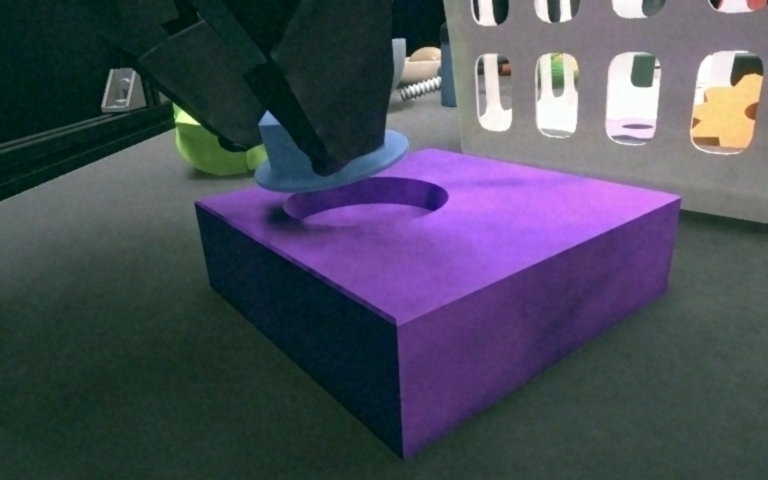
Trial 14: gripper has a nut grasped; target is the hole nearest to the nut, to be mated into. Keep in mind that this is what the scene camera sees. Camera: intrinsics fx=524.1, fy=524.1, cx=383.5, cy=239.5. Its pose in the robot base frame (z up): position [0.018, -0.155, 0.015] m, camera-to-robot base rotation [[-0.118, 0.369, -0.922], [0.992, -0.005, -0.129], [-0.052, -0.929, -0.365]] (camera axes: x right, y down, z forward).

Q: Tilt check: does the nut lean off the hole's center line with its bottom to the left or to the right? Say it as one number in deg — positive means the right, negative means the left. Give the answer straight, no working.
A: 8
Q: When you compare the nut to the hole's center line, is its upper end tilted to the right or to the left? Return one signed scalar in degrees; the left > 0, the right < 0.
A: 8
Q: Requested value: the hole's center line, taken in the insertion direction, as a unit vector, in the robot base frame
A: [0.00, 0.00, -1.00]
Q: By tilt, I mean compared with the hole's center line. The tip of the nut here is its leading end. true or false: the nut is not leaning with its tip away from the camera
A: false
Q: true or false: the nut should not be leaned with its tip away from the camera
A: true
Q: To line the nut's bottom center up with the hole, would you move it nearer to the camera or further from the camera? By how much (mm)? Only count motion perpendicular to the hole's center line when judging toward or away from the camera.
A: Further, 6 mm
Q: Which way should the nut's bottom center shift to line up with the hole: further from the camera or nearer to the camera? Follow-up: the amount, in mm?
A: Further, 6 mm
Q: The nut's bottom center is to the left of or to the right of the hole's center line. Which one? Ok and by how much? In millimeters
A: Left, 7 mm
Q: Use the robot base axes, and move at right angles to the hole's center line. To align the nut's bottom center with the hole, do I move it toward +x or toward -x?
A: -x
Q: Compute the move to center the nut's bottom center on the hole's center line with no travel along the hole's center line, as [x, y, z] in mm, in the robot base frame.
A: [-6.9, 5.7, 0.0]
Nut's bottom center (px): (332, 161)
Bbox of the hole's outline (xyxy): [283, 176, 448, 226]
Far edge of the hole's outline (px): (362, 177)
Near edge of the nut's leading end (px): (333, 189)
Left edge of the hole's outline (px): (283, 204)
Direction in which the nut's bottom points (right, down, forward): [0.19, 0.87, 0.46]
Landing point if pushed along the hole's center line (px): (336, 207)
